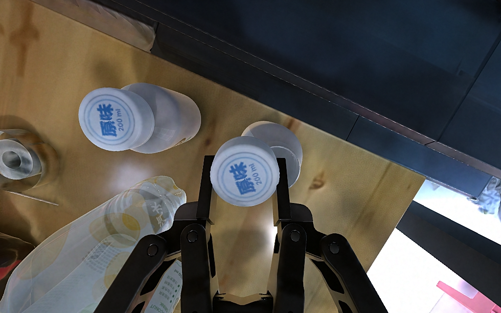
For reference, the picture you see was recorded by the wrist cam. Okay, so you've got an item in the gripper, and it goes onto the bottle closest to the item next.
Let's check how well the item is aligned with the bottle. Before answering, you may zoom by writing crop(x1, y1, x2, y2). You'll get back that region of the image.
crop(180, 80, 360, 260)
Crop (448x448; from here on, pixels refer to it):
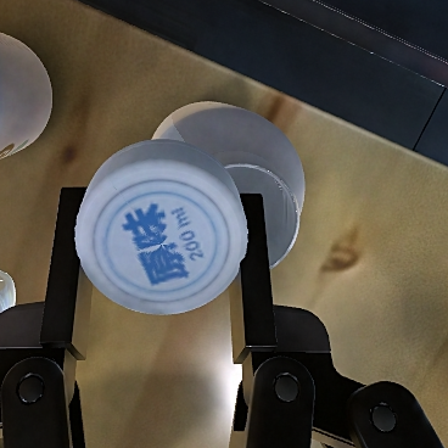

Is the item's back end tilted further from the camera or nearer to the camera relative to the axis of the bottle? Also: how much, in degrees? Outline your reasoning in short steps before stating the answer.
Leading end at [162, 214]
10 mm back along its center line: [161, 230]
If it were straight, that would be at [162, 224]
The difference has a component of 6.0 px further from the camera
At about 4.09 px/mm, that's 6.0 / 4.09 = 1.5 mm
Its back end leans asin(1.5 / 10) = 9° that way, so its leading end points nearer to the camera
Answer: 9 deg further

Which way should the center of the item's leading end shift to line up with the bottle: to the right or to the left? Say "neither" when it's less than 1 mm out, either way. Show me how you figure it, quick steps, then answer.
Leading end at [162, 214], bottle at [238, 221]
Gap along the axis ≈ 6.0 mm
Pushed straight on, it lands at [162, 208]
Its miss has a component of 70.1 px to the left
Scale that way ≈ 3.72 px/mm
Offset = 70.1 / 3.72 = 18.8 mm
Answer: Right

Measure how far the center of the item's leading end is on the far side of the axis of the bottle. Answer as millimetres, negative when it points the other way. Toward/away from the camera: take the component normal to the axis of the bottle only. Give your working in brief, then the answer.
Leading end at [162, 214], bottle at [238, 221]
Gap along the axis ≈ 6.0 mm
Pushed straight on, it lands at [162, 208]
Its miss has a component of 31.6 px nearer to the camera
Scale that way ≈ 3.59 px/mm
Offset = 31.6 / 3.59 = 8.8 mm
Answer: -8.8

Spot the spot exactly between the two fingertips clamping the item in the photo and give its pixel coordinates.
[162, 205]

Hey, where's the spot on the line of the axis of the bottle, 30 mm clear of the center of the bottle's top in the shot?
[259, 260]

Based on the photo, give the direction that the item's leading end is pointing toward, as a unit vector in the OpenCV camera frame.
[-0.01, -0.35, 0.94]

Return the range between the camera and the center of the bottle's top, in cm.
13.2 cm

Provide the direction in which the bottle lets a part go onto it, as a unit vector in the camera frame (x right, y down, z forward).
[-0.01, -0.20, 0.98]

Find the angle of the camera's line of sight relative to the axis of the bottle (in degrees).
18

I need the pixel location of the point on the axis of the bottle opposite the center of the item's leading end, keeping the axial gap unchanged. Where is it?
[242, 227]
